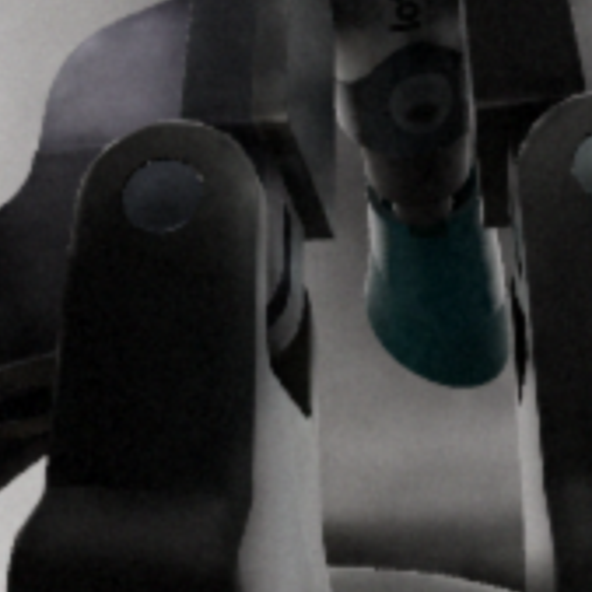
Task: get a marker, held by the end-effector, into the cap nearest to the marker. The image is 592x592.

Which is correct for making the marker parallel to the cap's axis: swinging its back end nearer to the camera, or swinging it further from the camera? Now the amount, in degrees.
further, 4.4°
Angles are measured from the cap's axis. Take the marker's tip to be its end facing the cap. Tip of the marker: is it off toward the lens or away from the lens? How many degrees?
Away from the lens, 4.4°
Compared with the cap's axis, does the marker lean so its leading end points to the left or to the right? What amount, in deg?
left, 1.2°
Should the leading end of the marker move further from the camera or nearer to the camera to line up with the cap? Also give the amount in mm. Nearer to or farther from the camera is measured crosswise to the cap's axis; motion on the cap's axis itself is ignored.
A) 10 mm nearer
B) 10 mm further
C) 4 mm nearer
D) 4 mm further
B
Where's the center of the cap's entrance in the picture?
(426,182)
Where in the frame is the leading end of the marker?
(432,231)
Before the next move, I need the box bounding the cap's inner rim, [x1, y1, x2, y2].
[376, 148, 476, 219]
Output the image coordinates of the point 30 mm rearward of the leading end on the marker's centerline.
(412,62)
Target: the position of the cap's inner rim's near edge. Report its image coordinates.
(431,219)
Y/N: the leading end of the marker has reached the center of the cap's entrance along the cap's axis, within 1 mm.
yes
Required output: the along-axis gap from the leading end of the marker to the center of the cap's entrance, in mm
1 mm
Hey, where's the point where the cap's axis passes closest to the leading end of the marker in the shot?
(425,179)
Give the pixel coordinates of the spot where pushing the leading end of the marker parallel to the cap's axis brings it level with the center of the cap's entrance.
(433,235)
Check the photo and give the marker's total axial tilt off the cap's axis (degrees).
4.6°
